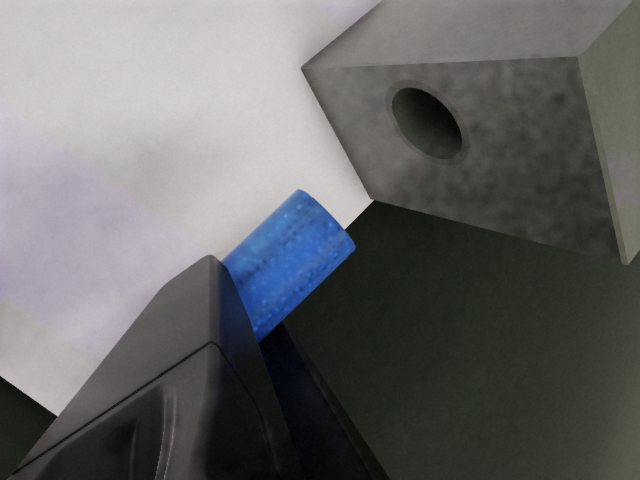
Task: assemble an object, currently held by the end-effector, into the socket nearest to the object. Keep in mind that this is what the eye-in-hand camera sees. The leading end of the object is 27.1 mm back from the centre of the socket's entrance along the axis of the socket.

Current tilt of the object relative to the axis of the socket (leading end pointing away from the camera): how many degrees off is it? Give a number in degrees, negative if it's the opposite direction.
-13

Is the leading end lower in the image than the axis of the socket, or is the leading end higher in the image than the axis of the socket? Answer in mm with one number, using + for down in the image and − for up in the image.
-0.3

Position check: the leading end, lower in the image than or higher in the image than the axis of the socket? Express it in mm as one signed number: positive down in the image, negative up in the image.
-0.3

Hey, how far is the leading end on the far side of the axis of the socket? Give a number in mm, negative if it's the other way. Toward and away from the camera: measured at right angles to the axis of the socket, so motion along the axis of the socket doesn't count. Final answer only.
-0.1

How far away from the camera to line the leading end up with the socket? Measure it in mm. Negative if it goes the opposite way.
0.1
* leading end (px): [329, 216]
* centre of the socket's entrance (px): [425, 124]
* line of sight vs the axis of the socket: 56°
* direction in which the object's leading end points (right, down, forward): [0.72, -0.69, 0.09]
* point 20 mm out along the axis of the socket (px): [356, 191]
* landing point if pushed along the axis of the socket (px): [424, 123]
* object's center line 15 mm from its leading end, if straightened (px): [268, 275]
